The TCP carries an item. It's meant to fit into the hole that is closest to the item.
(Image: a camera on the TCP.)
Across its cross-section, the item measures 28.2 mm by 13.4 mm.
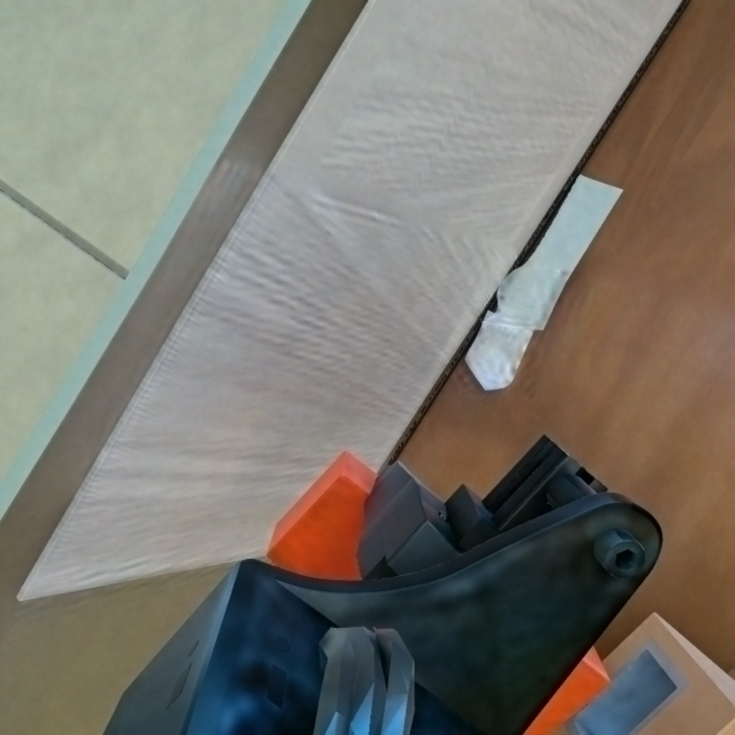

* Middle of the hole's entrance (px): (622, 704)
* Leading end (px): (563, 695)
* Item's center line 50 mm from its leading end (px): (422, 589)
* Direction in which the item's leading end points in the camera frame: [0.76, 0.63, 0.17]
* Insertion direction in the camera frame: [0.75, 0.64, 0.16]
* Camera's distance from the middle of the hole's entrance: 19.3 cm
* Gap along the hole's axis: 17.5 mm
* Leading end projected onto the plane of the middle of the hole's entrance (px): (608, 731)
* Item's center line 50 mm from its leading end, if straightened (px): (424, 585)
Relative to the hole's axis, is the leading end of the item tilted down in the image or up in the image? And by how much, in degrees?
Up, 1°
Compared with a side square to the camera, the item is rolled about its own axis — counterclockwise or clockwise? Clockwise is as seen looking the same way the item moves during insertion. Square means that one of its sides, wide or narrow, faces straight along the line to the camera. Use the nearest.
Clockwise
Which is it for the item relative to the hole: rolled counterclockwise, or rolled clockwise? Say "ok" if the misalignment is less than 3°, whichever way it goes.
Clockwise
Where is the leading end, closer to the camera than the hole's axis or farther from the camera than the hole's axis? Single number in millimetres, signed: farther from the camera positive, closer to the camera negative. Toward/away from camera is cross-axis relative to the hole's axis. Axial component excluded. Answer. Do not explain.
-0.5
